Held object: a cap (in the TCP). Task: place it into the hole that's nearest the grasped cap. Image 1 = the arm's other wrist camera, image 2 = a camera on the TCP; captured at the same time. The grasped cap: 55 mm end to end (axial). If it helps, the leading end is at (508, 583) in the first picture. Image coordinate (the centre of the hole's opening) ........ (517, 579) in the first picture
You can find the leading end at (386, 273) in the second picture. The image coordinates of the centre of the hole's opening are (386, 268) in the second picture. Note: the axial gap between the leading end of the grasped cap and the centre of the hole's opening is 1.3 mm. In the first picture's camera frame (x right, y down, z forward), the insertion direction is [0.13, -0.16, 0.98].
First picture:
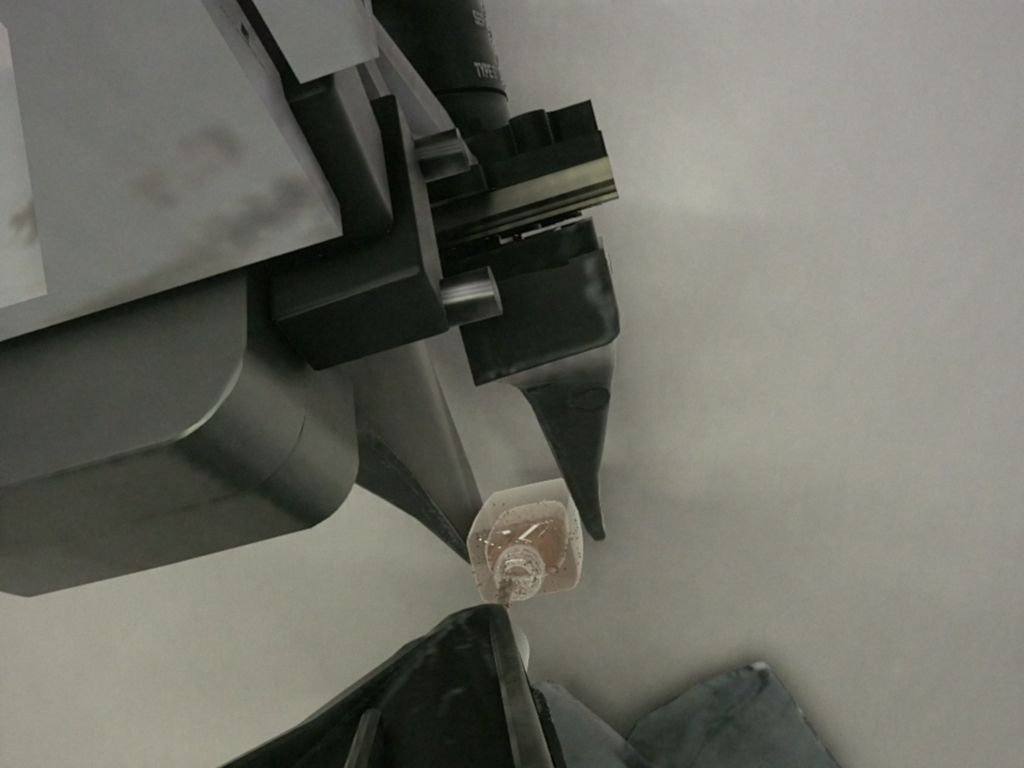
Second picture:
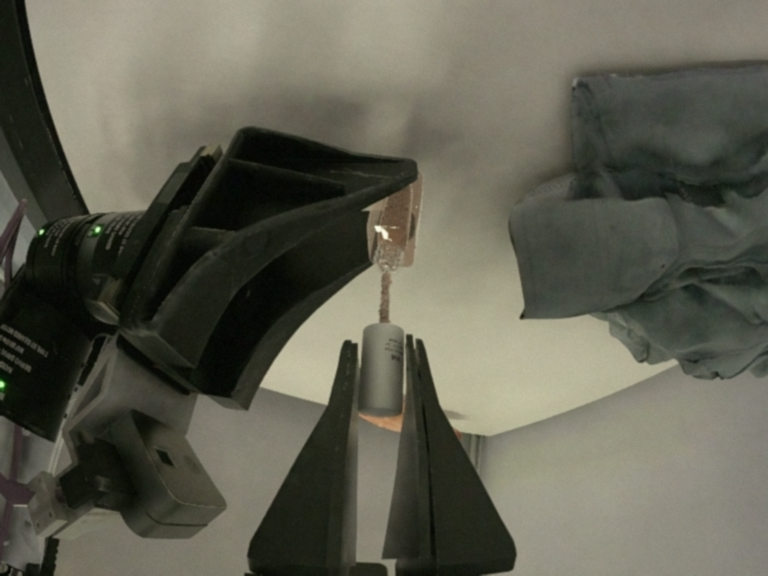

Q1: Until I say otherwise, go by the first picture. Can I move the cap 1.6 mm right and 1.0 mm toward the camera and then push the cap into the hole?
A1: Not yet. Swing the cap's rear end 3 degrees left and 5 degrees toward the camera, pivoting on its leading end. Then make that move, and slide it straight in.
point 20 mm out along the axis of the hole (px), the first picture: (505, 619)
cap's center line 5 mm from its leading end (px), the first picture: (506, 594)
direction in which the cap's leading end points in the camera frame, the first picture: [0.11, -0.26, 0.96]
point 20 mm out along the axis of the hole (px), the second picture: (379, 312)
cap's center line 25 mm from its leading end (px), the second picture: (383, 331)
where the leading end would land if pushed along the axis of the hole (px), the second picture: (387, 271)
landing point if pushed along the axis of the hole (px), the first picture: (509, 581)
